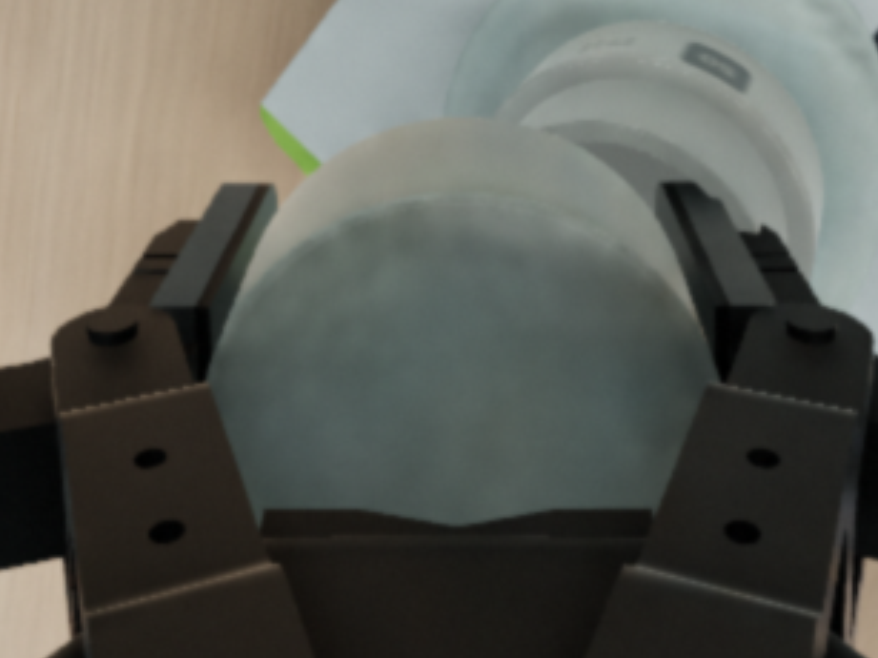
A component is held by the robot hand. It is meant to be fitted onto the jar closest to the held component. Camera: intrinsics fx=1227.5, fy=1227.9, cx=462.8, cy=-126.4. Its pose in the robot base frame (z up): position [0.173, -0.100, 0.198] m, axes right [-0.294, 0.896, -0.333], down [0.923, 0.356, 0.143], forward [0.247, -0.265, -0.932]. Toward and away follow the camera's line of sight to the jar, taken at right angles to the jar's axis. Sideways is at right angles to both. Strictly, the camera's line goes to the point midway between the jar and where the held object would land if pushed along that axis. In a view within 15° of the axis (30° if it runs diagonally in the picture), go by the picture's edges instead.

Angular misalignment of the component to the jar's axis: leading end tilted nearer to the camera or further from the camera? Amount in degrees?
further, 10°
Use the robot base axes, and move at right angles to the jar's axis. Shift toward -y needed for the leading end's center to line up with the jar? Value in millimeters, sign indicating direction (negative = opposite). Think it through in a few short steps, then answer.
Move to the right ≈ 11.5 mm, along [0.15, 0.99, 0.00]
Move further from the camera ≈ -3.3 mm, along [0.99, -0.15, 0.00]
y: 11.5 × 0.99 + -3.3 × -0.15 = 11.9 mm
=> -11.9
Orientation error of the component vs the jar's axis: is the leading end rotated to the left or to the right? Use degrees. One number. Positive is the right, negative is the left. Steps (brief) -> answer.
Leading end at (464, 332)
20 mm back along its center line: (462, 431)
If it were straight, that would be at (400, 427)
The difference has a component of 55.8 px to the right
At about 9.95 px/mm, that's 55.8 / 9.95 = 5.6 mm
Its tail end leans asin(5.6 / 20) = 16° that way, so its leading end points to the left
=> -16
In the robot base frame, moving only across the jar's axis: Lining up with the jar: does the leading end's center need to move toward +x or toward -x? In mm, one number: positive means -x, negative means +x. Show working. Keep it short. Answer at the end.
Move to the right ≈ 11.5 mm, along [0.15, 0.99, 0.00]
Move further from the camera ≈ -3.3 mm, along [0.99, -0.15, 0.00]
x: 11.5 × 0.15 + -3.3 × 0.99 = -1.5 mm
=> 1.5
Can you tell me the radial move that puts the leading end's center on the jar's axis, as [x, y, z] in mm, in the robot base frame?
[-1.5, 11.9, 0.0]
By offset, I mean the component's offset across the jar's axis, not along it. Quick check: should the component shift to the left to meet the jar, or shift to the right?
It should shift to the right.
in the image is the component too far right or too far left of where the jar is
too far left
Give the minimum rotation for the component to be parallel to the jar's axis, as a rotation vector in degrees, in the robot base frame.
[18, 7, 0]
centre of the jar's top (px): (604, 280)
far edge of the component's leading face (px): (369, 518)
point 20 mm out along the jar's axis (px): (566, 357)
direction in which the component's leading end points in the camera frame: [0.01, -0.14, 0.99]
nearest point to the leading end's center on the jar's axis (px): (560, 368)
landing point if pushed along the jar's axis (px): (519, 251)
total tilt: 19°
